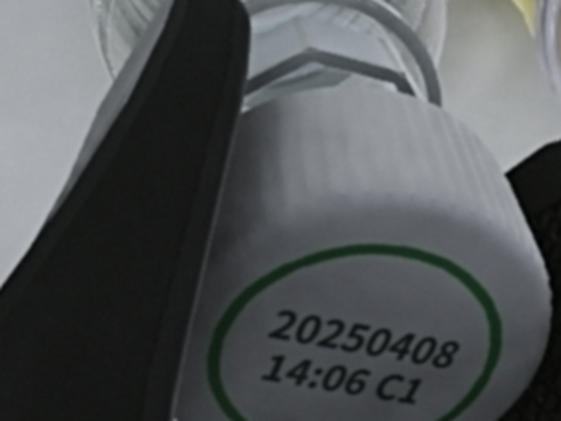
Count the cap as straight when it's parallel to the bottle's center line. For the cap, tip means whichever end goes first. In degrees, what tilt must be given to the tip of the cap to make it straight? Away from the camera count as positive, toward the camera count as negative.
+8°
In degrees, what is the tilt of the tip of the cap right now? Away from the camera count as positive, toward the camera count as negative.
-8°
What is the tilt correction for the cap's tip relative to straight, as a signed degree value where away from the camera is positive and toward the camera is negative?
+8°
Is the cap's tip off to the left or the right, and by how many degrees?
The right, 4°
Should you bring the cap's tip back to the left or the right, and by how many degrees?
The left, 4°
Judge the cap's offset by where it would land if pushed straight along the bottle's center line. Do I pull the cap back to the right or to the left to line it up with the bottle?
right
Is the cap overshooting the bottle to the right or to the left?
left
